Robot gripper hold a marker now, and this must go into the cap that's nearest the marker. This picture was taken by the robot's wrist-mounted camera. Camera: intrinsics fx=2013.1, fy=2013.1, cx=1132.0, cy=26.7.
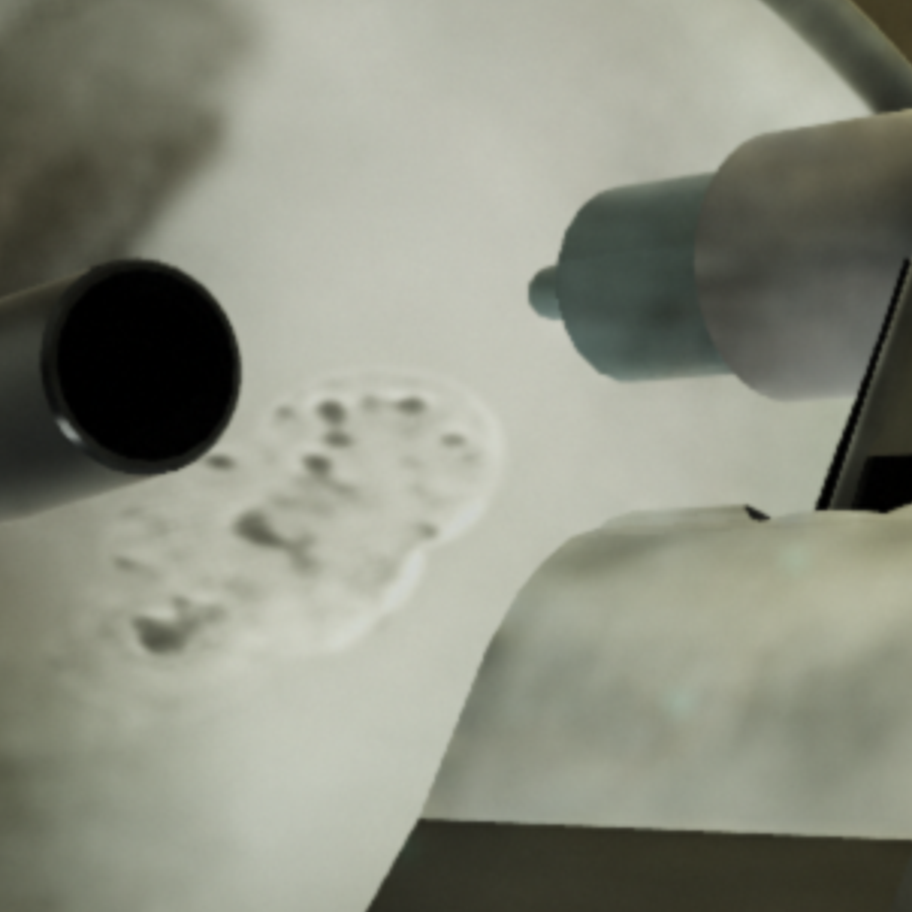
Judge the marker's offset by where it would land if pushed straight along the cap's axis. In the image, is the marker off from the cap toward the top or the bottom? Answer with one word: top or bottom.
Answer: bottom
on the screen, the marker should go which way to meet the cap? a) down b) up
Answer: b
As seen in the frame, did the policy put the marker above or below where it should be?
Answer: Below
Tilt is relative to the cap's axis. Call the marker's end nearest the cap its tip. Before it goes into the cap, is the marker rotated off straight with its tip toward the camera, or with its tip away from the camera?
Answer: It's rotated with its tip away from the camera.
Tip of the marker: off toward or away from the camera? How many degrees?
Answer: Away, 4°
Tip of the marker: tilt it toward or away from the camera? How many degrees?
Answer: Toward, 4°
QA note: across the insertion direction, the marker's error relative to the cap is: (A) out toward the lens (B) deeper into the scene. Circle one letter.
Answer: B
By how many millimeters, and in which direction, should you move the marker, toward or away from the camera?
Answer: 1 mm toward the camera
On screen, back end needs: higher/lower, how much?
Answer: Higher, 7°
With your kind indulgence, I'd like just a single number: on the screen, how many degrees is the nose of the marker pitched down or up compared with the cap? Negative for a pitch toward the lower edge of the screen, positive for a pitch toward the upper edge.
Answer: +7°
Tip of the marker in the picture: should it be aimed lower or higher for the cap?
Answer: lower
